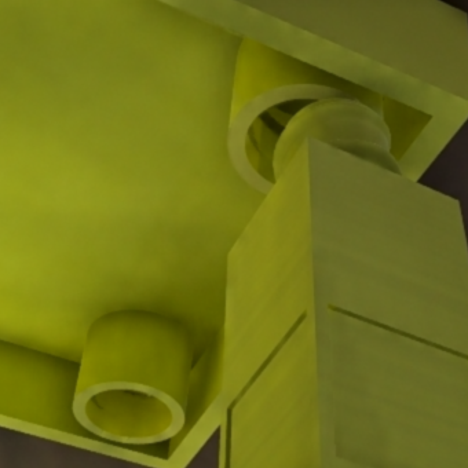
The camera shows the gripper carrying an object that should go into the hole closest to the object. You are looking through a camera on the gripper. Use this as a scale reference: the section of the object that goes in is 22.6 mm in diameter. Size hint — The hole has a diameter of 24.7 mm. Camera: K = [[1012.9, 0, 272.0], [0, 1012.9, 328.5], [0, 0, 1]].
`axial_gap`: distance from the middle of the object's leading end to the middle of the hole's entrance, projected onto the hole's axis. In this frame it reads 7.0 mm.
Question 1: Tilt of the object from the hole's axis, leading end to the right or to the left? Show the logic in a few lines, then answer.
Leading end at (335, 140)
50 mm back along its center line: (348, 331)
If it were straight, that would be at (332, 345)
The difference has a component of 15.6 px to the right
At about 6.21 px/mm, that's 15.6 / 6.21 = 2.5 mm
Its tail end leans asin(2.5 / 50) = 3° that way, so its leading end points to the left
So: Left
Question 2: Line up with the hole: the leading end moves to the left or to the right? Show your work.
Leading end at (335, 140), hole at (305, 147)
Gap along the axis ≈ 7.0 mm
Pushed straight in, it lands at (335, 116)
Its miss has a component of 29.2 px to the right
Scale that way ≈ 4.99 px/mm
Offset = 29.2 / 4.99 = 5.9 mm
So: Left
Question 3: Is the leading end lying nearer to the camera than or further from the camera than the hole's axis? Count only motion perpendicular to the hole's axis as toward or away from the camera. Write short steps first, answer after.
Leading end at (335, 140), hole at (305, 147)
Gap along the axis ≈ 7.0 mm
Pushed straight in, it lands at (335, 116)
Its miss has a component of 31.1 px nearer to the camera
Scale that way ≈ 3.85 px/mm
Offset = 31.1 / 3.85 = 8.1 mm
So: Nearer
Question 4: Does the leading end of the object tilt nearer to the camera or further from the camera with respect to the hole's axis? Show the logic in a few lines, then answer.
If it were straight, the object would be seen about 41° from end-on
It's seen about 37° from end-on
Its tail end leans 41 - 37 = 4° nearer to the camera, so its leading end points further from the camera
So: Further
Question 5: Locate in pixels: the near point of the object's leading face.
(336, 94)
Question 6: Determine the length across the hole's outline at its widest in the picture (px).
122 px
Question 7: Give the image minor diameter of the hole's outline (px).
92 px
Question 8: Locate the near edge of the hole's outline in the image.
(306, 98)
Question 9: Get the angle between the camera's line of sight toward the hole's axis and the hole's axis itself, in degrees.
42 degrees
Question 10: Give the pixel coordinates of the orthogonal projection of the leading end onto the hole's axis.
(304, 170)
